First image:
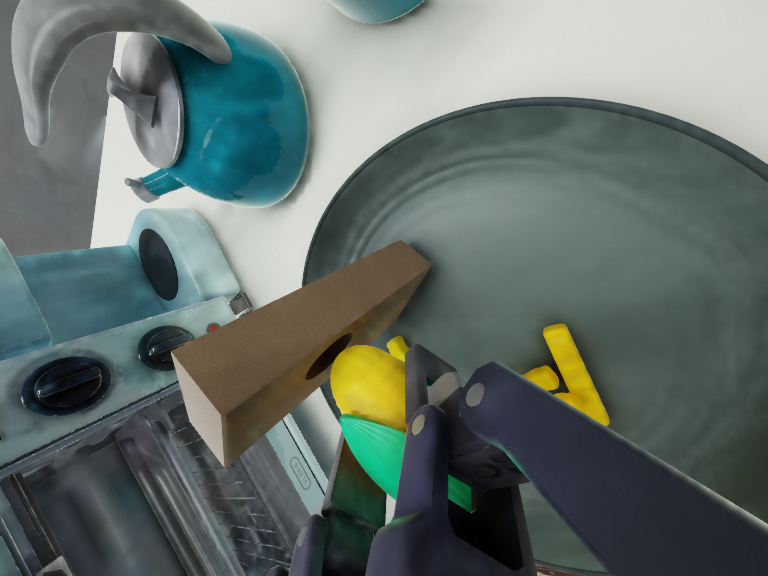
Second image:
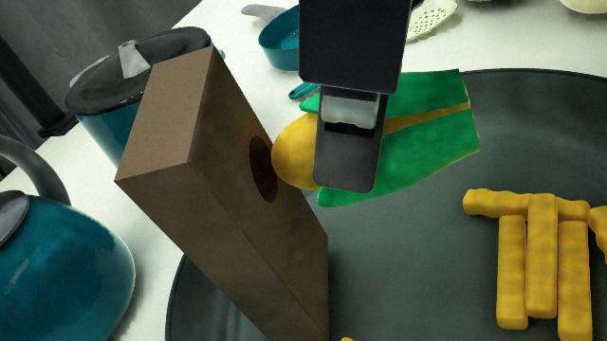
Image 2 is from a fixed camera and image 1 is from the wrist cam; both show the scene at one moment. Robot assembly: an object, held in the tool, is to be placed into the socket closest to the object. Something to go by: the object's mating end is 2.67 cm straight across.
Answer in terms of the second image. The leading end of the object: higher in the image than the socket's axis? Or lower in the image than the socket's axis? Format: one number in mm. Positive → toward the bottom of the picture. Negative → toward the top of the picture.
-0.9
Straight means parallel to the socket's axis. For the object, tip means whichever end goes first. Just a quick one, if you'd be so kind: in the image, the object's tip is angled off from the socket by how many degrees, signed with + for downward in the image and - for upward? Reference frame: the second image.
+3°
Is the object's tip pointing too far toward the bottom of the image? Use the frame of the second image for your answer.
Yes
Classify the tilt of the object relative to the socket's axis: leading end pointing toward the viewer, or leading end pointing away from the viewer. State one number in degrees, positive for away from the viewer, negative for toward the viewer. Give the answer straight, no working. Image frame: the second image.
0
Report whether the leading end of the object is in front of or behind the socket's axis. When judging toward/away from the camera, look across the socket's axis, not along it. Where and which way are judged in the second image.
Behind
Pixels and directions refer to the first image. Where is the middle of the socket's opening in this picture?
(330, 356)
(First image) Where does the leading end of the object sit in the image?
(339, 354)
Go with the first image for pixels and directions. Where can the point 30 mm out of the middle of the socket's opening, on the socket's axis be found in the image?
(379, 406)
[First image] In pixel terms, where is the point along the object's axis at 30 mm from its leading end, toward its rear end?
(390, 405)
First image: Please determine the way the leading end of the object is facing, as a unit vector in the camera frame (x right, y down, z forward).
[-0.73, -0.61, 0.31]
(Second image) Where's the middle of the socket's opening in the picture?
(264, 169)
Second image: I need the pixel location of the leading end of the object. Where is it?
(273, 164)
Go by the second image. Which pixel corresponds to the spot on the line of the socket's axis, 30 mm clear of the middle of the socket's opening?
(336, 151)
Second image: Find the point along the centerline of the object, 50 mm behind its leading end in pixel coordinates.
(394, 127)
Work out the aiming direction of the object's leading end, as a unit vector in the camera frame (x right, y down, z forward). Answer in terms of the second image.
[-0.92, 0.28, 0.27]
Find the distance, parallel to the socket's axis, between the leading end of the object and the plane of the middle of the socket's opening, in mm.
3.1 mm
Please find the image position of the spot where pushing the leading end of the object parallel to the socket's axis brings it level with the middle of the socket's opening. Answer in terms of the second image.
(266, 166)
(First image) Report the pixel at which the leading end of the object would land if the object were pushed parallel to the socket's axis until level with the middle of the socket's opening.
(335, 349)
